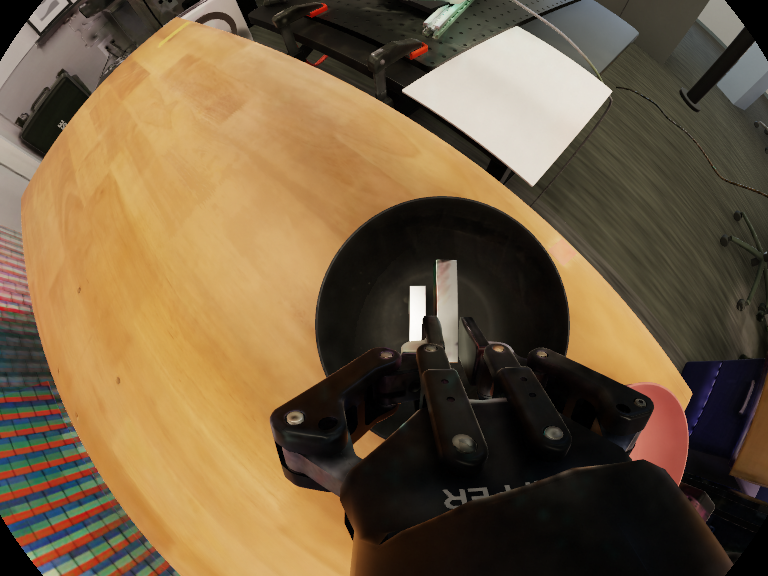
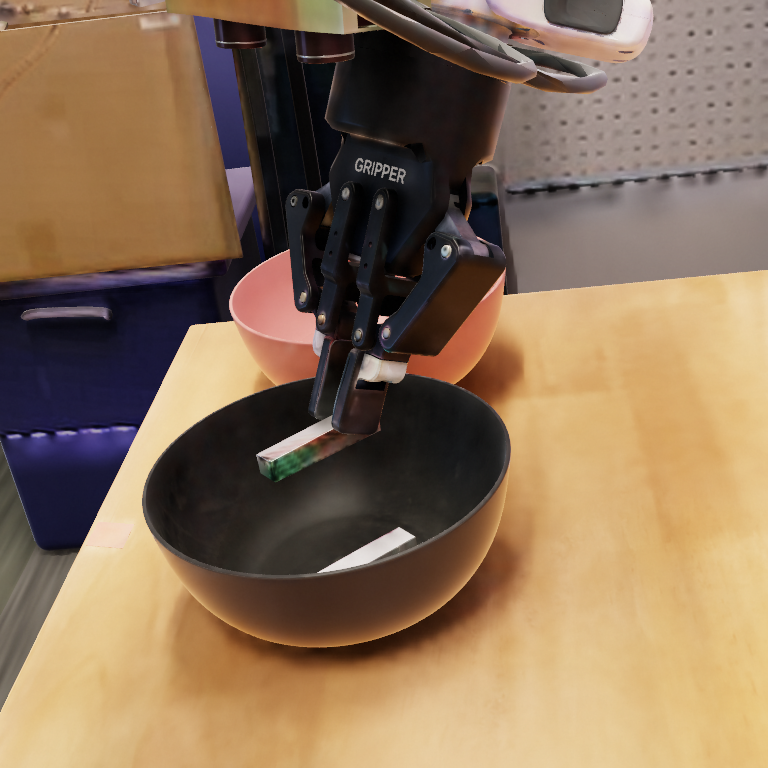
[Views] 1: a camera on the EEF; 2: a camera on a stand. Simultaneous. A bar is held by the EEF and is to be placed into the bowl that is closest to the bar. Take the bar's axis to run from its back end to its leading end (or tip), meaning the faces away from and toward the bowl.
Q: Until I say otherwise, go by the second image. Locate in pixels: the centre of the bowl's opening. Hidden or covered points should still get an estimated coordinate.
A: (325, 460)
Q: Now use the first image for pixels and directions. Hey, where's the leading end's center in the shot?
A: (443, 312)
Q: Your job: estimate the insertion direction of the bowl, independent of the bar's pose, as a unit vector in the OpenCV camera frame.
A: [0.05, 0.19, 0.98]
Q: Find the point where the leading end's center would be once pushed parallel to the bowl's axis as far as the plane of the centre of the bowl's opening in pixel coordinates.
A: (441, 313)
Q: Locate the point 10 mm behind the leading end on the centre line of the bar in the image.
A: (447, 310)
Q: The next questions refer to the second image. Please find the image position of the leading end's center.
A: (321, 451)
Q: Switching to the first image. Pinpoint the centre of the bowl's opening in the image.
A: (451, 320)
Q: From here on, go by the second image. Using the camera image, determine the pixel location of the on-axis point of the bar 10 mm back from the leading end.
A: (318, 432)
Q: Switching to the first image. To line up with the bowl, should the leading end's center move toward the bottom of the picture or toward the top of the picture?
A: Down
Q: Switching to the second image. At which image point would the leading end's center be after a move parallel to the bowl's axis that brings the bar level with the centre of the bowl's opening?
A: (325, 469)
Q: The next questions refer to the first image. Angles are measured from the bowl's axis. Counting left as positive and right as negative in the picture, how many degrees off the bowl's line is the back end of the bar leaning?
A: -1.9°
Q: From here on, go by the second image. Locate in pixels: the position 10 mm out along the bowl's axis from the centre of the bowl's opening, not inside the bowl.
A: (322, 442)
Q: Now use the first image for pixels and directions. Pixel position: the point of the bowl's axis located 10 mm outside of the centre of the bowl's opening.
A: (453, 319)
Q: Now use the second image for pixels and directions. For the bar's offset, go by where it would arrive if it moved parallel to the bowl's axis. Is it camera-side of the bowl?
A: Yes.
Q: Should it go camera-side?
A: No.
